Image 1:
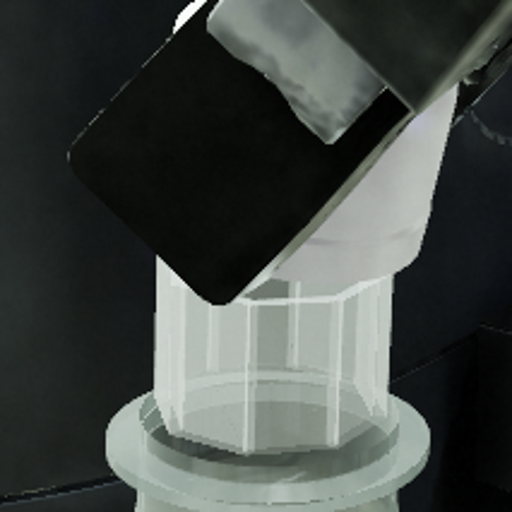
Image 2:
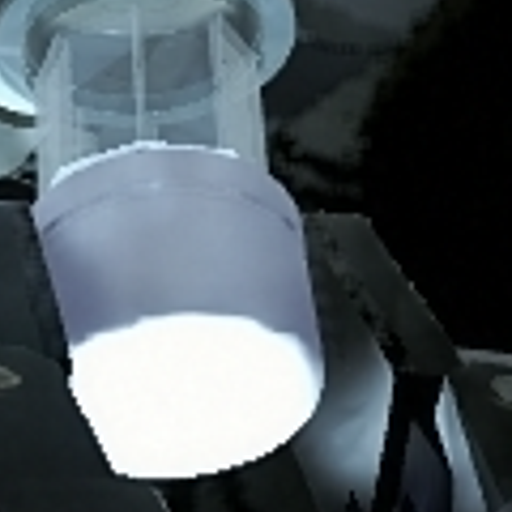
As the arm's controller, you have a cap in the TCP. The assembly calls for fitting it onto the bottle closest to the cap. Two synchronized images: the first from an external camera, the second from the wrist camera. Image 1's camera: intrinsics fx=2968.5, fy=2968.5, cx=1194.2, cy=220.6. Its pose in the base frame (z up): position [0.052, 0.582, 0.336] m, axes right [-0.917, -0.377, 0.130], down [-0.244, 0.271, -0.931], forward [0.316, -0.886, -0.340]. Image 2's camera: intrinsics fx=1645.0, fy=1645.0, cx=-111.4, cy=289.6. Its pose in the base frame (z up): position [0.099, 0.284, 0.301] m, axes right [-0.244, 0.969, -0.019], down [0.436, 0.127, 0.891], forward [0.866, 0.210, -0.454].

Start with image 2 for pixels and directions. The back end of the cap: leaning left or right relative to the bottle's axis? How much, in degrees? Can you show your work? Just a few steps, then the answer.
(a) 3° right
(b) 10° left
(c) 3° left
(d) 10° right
Leading end at (156, 244)
10 mm back along its center line: (166, 321)
If it were straight, that would be at (162, 332)
The difference has a component of 4.6 px right
At about 10.17 px/mm, that's 4.6 / 10.17 = 0.5 mm
Its back end leans asin(0.5 / 10) = 3° that way, so its leading end points left
So: a

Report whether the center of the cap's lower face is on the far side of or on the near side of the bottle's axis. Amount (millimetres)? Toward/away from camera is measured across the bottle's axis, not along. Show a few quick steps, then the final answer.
Image 2: leading end at (156, 244), bottle at (152, 201)
Image 1: leading end at (279, 214), bottle at (275, 262)
Let g be the gap along the axis, d the offset away from image 2's camera, and s the offset to the right in image 2
s ≈ 0.2 mm
In image 2 it looks 4.5 mm out along the axis: 0.87 g + 0.5 d = 4.5
In image 1 it looks 0.3 mm across the axis (right is positive): -0.97 d - 0.24 s = 0.3
Solving: g = 5.4 mm, d = -0.4 mm
So: Near side, 0.4 mm

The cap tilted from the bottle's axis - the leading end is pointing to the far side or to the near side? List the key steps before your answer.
Leading end at (156, 244)
10 mm back along its center line: (166, 321)
If it were straight, that would be at (162, 332)
The difference has a component of 8.7 px to the near side
At about 4.32 px/mm, that's 8.7 / 4.32 = 2.0 mm
Its back end leans asin(2.0 / 10) = 12° that way, so its leading end points to the far side
So: Far side

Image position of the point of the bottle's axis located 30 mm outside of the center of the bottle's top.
(168, 470)

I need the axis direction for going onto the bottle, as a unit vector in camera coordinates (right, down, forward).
[0.02, -0.89, 0.45]

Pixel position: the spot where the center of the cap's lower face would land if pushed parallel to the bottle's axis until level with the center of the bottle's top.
(153, 199)

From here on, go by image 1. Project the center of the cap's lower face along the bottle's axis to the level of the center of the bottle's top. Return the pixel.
(278, 263)

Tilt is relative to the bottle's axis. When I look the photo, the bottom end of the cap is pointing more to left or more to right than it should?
left

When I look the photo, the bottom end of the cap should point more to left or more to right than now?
right
